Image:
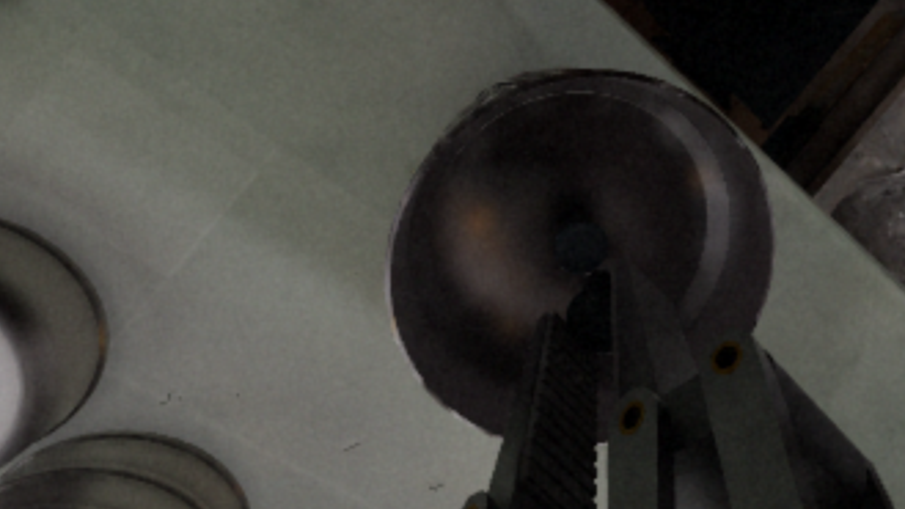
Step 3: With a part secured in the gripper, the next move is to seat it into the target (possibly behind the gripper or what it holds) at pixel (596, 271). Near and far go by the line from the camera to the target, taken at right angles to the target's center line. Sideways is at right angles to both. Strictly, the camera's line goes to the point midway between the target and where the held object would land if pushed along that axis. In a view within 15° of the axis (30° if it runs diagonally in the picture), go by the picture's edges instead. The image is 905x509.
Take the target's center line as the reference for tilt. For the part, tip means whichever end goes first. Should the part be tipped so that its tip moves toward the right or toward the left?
Its tip should move toward the left.
